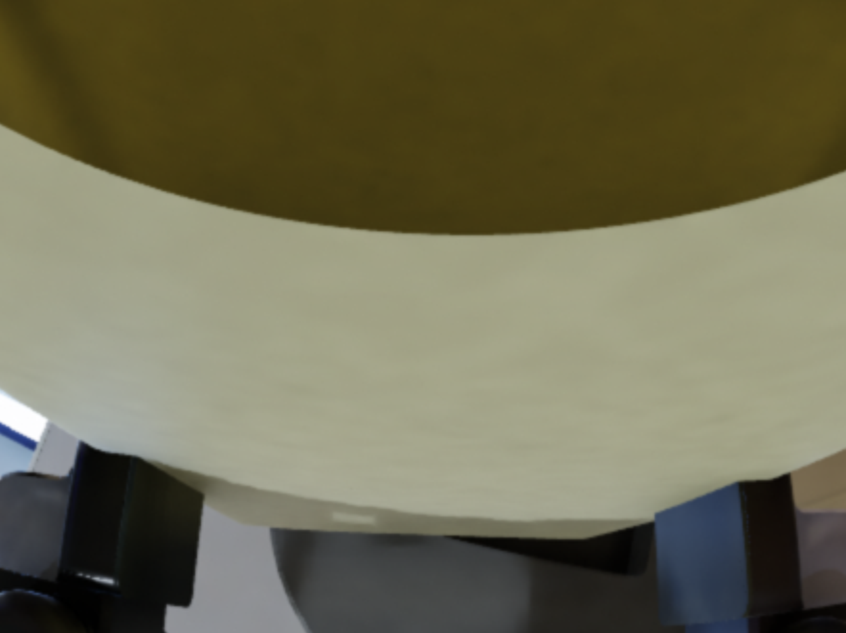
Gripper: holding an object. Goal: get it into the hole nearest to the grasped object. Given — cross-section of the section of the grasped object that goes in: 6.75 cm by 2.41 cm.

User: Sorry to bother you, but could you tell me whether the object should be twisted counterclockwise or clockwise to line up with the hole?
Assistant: Clockwise

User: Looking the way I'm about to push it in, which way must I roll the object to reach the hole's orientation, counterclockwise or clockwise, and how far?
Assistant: Clockwise, 13.0°.

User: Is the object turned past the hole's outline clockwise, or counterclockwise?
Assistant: counterclockwise

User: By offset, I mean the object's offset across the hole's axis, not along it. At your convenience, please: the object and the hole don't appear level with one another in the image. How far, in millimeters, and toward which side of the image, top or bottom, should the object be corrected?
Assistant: Toward the top, 2.0 mm

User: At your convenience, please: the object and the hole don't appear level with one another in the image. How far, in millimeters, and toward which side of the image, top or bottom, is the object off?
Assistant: Toward the bottom, 2.0 mm

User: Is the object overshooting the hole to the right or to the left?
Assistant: left

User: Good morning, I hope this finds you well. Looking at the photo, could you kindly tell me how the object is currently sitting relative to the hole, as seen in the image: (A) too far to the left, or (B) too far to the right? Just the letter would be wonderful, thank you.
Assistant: A
